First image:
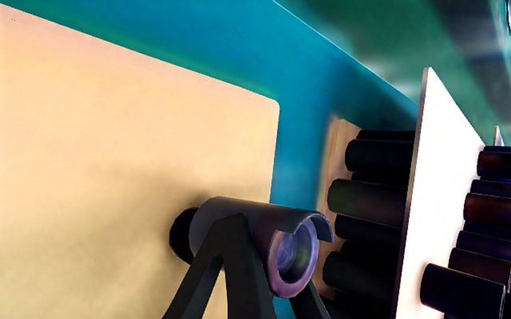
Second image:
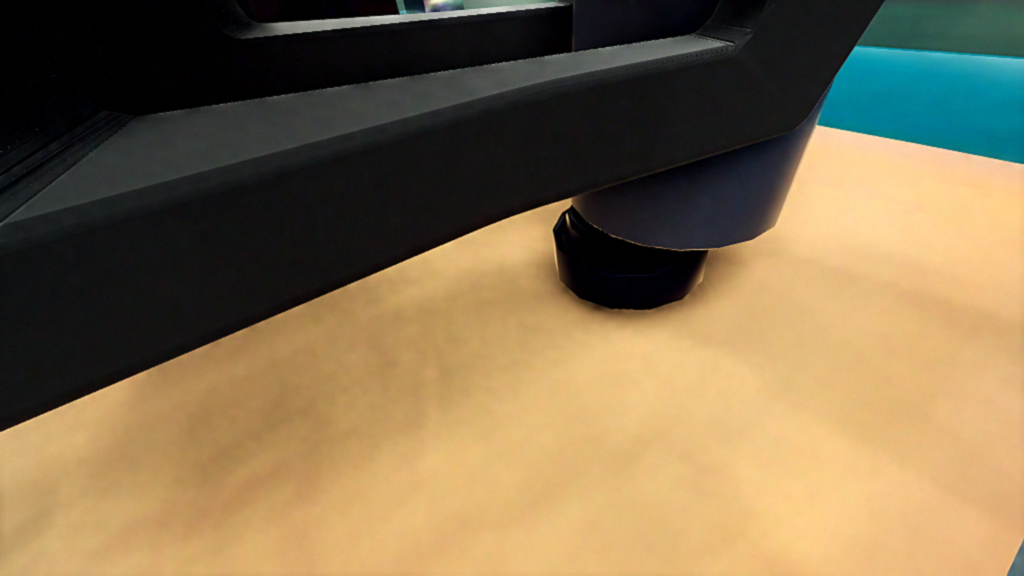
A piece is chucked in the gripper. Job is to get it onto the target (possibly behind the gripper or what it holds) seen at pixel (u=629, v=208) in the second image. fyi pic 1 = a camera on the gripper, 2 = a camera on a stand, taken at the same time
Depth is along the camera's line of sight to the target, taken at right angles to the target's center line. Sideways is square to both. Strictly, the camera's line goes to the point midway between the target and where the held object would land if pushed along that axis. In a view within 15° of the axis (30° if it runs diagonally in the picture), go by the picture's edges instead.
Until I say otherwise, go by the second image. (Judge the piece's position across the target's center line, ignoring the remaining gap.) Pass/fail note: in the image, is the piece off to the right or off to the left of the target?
Off to the right
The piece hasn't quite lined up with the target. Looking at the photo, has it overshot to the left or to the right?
It has overshot to the right.
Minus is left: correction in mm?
-5.7 mm
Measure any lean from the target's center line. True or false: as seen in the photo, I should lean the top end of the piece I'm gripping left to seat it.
True
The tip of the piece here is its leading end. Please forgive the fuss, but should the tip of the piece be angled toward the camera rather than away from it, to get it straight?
No
